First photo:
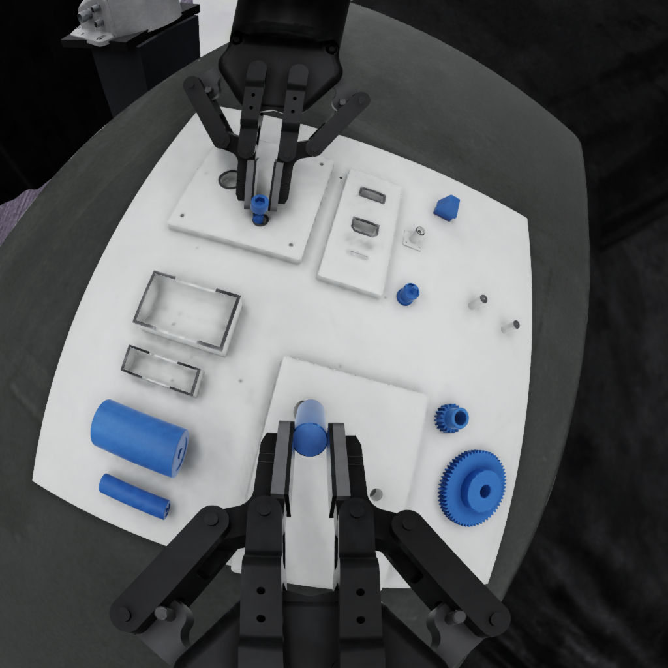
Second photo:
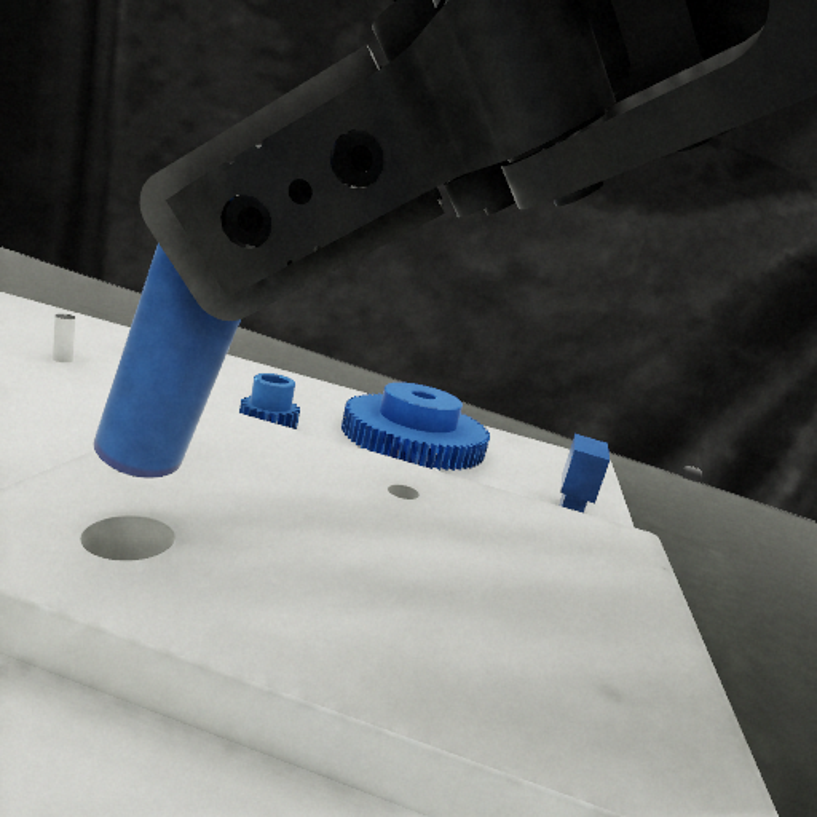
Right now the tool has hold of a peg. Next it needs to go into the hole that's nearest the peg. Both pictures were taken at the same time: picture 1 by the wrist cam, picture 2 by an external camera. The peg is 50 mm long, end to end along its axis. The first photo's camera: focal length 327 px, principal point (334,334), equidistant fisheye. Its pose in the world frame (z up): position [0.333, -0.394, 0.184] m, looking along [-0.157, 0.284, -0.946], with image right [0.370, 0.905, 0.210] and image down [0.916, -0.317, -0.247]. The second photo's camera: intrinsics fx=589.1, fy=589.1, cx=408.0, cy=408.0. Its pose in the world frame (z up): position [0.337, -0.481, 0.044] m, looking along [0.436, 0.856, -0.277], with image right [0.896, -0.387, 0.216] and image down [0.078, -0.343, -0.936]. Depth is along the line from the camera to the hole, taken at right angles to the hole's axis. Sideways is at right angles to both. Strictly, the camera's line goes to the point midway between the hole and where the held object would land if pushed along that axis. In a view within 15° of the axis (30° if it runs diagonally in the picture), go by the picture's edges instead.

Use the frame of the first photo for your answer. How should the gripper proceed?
Tilt the peg's rear end 8° right and 15° up in the image, pivoting on its leading end. Then push it straight in.
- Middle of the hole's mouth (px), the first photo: (306,412)
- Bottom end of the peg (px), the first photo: (311,412)
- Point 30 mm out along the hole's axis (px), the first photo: (313,411)
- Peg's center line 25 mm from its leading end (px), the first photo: (310,424)
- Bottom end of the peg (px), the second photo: (138,452)
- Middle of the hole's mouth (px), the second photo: (129,536)
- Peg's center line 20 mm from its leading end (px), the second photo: (171,365)
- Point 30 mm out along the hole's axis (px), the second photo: (143,394)
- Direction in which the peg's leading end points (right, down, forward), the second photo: [-0.46, 0.80, 0.38]
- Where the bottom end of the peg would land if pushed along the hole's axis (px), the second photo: (130,535)
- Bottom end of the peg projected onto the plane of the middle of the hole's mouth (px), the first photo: (307,412)
